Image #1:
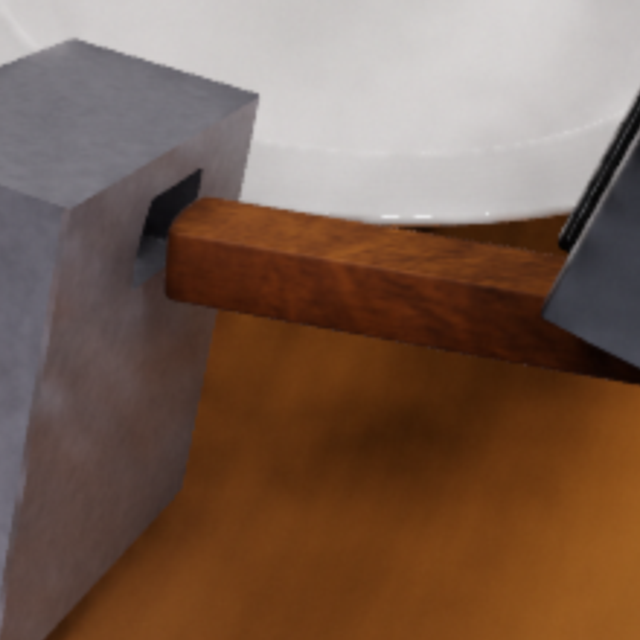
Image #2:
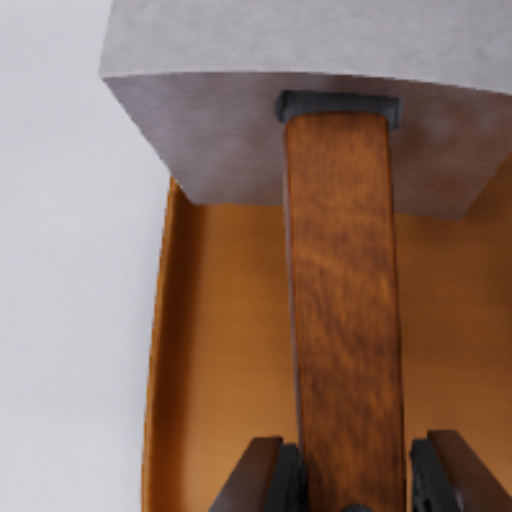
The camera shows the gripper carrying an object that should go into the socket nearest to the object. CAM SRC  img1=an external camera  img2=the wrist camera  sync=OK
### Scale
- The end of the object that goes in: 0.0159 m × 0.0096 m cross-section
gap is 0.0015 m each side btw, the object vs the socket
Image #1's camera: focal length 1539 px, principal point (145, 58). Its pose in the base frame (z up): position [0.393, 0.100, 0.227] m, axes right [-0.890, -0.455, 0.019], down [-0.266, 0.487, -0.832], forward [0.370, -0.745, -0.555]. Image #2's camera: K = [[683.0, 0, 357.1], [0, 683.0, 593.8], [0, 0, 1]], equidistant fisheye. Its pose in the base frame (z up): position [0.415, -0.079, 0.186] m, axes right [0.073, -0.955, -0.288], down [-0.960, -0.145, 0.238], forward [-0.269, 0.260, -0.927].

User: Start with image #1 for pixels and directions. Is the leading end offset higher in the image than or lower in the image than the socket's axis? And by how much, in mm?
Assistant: Lower, 1.9 mm

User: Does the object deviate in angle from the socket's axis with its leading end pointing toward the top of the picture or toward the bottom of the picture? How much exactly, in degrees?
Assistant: Down, 8.7°

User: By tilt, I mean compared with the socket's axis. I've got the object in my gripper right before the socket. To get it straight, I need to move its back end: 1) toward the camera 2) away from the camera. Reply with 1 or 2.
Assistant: 1

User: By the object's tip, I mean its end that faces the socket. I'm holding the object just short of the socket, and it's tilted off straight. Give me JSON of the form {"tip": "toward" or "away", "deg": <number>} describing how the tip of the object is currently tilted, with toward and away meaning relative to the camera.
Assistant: {"tip": "toward", "deg": 3.8}
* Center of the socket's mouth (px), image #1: (167, 227)
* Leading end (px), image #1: (174, 245)
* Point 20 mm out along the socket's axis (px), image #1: (306, 275)
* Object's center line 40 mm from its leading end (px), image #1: (476, 298)
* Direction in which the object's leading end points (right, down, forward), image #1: [-0.95, -0.13, 0.29]
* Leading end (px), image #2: (333, 123)
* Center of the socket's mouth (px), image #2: (337, 110)
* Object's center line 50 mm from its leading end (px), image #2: (350, 445)
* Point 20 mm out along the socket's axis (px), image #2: (326, 232)
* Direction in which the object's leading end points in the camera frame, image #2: [-0.05, -0.98, -0.17]
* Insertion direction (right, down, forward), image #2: [0.07, -0.96, -0.27]
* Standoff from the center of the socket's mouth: 1.6 mm
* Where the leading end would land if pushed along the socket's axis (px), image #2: (333, 114)
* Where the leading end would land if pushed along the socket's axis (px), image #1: (164, 241)
